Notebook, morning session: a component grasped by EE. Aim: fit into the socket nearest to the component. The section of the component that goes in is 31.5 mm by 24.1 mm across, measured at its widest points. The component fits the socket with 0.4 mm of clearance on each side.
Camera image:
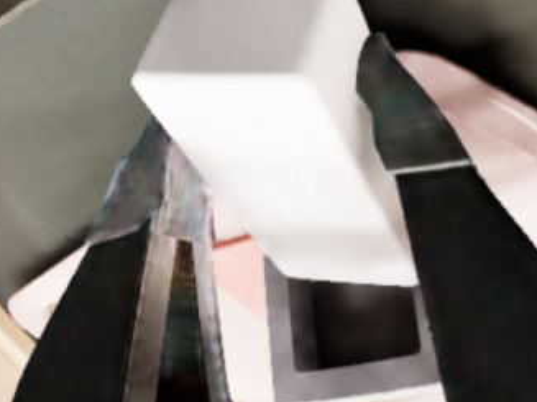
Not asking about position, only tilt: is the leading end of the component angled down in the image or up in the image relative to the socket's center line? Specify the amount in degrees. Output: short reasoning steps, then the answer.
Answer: Leading end at [361, 236]
50 mm back along its center line: [283, 106]
If it were straight, that would be at [221, 178]
The difference has a component of 87.6 px up in the image
At about 5.63 px/mm, that's 87.6 / 5.63 = 15.6 mm
Its back end leans asin(15.6 / 50) = 18° that way, so its leading end points down in the image
Answer: 18 deg down
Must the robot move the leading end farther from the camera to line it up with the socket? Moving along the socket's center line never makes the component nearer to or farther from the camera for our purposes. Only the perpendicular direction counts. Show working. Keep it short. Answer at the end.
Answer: Leading end at [361, 236], socket at [350, 313]
Gap along the axis ≈ 7.3 mm
Pushed straight in, it lands at [376, 242]
Its miss has a component of 4.2 px closer to the camera
Scale that way ≈ 3.83 px/mm
Offset = 4.2 / 3.83 = 1.1 mm
Answer: Yes
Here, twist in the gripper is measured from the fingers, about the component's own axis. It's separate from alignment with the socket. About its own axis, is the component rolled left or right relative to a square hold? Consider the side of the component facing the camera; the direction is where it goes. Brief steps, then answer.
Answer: Across its leading end, its midline runs from [297, 232] to [429, 238]
Square in the fingers, that would run from [295, 248] to [429, 221]
So it's rolled about 16° left
Answer: Left
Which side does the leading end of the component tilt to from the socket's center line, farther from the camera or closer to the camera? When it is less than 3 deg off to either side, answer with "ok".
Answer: Farther
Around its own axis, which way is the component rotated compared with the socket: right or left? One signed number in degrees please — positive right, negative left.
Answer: -13
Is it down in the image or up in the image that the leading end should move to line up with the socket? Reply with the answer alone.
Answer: Down
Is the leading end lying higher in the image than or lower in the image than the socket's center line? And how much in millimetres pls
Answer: 17.9 mm higher
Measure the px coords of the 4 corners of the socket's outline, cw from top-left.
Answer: [286, 275], [406, 247], [422, 353], [295, 373]
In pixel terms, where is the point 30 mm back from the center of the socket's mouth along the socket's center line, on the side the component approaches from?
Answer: [274, 296]
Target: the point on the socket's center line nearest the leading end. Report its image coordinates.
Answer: [333, 309]
